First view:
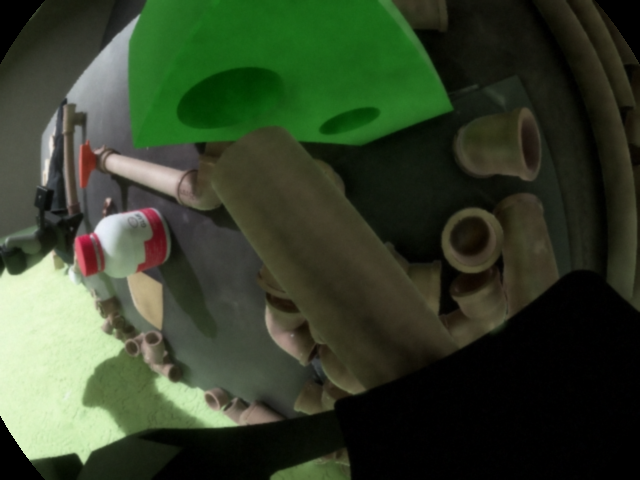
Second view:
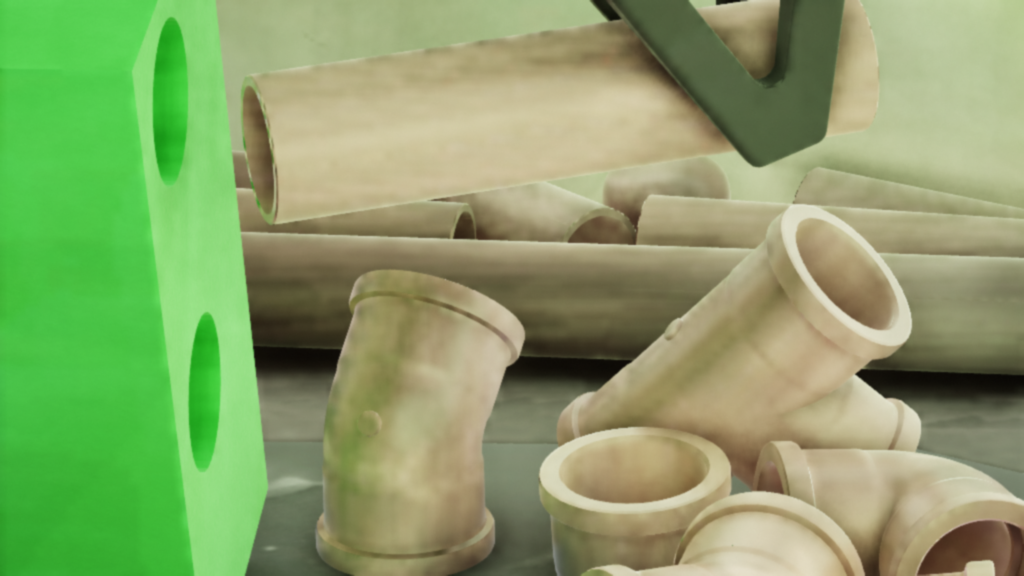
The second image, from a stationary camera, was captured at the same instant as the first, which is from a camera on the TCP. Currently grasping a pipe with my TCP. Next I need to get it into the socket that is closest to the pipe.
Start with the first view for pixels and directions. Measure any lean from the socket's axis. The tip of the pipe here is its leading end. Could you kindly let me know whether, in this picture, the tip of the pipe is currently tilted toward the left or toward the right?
The tip is tilted toward the left.
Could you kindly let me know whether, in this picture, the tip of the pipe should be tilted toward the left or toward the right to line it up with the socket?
The tip should be tilted toward the right.
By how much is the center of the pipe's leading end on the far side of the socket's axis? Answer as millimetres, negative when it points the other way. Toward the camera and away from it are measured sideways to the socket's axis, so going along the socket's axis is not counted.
8.0
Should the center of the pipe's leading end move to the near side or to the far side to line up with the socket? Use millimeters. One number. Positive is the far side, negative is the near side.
-8.0
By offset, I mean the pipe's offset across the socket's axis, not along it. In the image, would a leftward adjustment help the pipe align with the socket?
Yes
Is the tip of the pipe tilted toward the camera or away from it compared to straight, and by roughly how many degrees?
Away from the camera, 16.1°
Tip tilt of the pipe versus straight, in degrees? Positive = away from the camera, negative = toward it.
+16.1°
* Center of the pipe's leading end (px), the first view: [252, 161]
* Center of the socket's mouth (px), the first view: [231, 102]
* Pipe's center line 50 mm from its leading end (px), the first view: [367, 310]
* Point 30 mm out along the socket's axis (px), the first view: [262, 208]
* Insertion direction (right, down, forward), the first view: [-0.31, -0.95, -0.10]
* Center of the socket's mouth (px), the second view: [170, 102]
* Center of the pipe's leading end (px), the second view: [258, 150]
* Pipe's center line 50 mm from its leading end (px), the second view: [536, 107]
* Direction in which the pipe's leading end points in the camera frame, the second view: [-0.96, 0.16, -0.25]
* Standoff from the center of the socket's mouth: 15.7 mm
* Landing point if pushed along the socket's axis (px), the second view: [168, 148]
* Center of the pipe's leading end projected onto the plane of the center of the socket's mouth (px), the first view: [238, 113]
